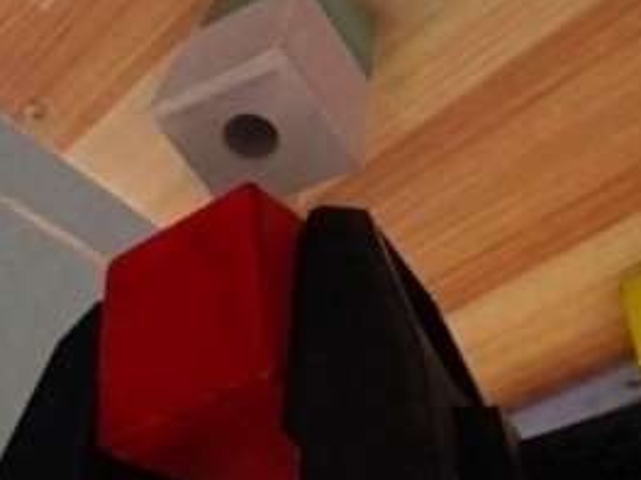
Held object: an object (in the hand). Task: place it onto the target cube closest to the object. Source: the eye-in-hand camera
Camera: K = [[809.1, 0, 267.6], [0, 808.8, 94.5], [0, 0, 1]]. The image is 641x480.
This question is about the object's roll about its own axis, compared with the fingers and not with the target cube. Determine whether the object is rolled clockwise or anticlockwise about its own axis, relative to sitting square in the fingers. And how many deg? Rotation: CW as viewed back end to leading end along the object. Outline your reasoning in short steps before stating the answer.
Across its leading end, its midline runs from (171, 298) to (316, 221)
Square in the fingers, that would run from (165, 294) to (321, 225)
So it's rolled about 6° anticlockwise
Answer: Anticlockwise, 6°
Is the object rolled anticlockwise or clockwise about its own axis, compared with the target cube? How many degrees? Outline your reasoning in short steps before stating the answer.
Across its leading end, its midline runs from (171, 298) to (316, 221)
Matched to the target cube, that would run from (167, 295) to (320, 224)
So it's rolled about 5° anticlockwise
Answer: Anticlockwise, 5°
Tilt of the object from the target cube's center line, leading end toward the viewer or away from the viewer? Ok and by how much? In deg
Toward, 7°
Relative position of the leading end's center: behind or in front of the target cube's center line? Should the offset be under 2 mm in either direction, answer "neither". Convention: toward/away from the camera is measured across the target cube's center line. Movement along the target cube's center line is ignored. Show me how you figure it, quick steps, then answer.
Leading end at (241, 261), target cube at (253, 141)
Gap along the axis ≈ 29.2 mm
Pushed straight on, it lands at (271, 146)
Its miss has a component of 0.5 px away from the viewer
Scale that way ≈ 4.23 px/mm
Offset = 0.5 / 4.23 = 0.1 mm
Answer: neither
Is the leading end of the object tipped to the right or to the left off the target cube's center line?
Left
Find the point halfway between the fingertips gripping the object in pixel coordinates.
(244, 297)
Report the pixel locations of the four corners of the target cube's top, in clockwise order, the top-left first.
(141, 113), (279, 47), (365, 170), (230, 221)
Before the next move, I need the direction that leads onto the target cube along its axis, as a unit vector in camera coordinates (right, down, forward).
[0.16, -0.56, 0.82]
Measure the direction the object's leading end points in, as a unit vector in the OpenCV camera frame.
[-0.09, -0.69, 0.72]
